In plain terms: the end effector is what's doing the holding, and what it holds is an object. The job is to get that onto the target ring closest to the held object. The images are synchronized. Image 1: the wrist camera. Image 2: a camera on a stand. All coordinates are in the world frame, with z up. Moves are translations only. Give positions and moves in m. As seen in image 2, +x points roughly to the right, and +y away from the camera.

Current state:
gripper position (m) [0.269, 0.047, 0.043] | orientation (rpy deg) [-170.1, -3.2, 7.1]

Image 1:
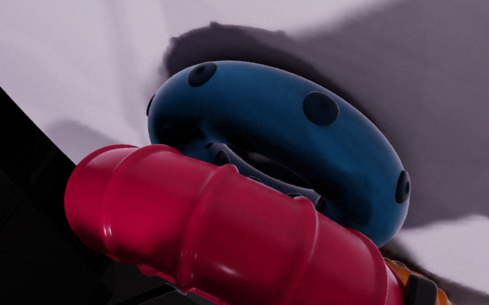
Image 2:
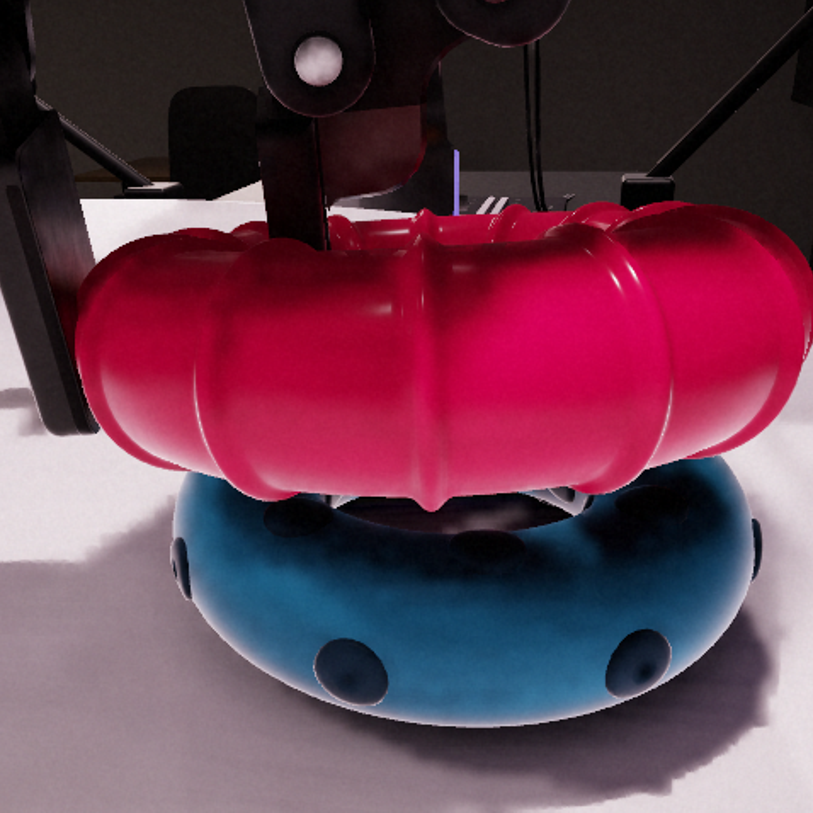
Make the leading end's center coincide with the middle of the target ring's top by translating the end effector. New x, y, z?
[0.273, 0.067, 0.032]
